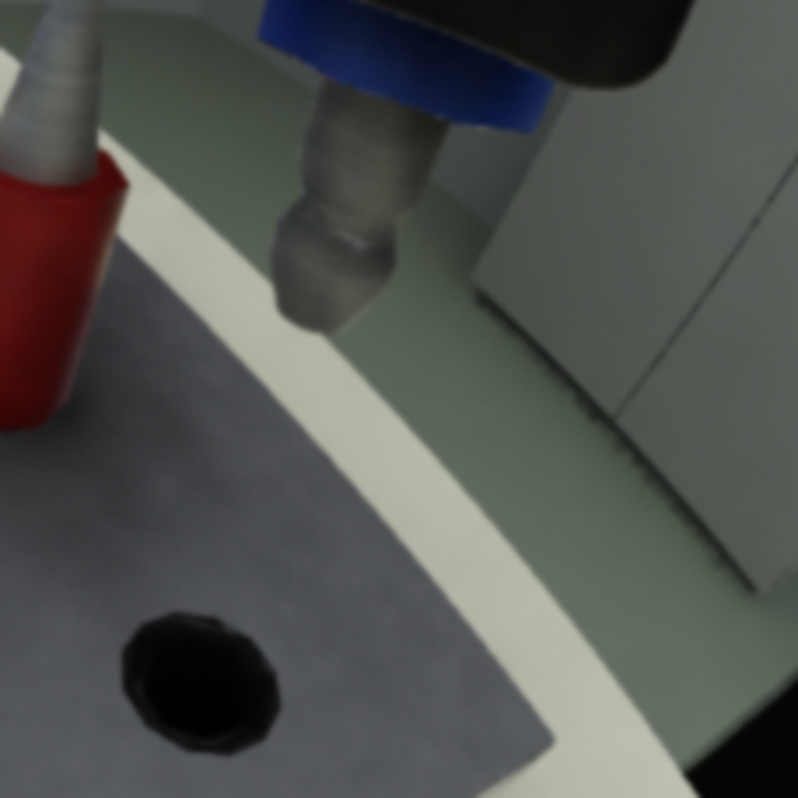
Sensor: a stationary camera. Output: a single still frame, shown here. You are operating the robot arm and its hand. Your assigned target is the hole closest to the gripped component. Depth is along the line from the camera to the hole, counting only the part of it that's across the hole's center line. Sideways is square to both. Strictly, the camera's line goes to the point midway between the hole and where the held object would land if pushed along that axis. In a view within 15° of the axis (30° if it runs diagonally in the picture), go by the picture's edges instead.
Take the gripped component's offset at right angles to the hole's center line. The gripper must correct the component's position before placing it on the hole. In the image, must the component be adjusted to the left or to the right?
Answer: To the right
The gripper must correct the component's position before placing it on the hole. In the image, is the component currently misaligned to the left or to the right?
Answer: To the left
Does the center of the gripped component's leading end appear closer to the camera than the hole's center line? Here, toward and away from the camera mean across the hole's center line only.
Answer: no
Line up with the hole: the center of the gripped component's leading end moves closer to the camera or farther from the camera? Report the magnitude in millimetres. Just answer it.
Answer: 4 mm closer
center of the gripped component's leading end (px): [310, 316]
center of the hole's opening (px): [202, 680]
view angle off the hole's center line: 39°
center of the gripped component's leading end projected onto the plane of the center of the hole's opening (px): [164, 624]
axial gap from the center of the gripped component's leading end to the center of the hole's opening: 35 mm
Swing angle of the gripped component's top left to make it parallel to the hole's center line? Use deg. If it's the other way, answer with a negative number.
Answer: -5
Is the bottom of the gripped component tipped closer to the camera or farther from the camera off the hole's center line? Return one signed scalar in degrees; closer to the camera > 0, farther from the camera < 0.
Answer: 0
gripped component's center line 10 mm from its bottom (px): [356, 186]
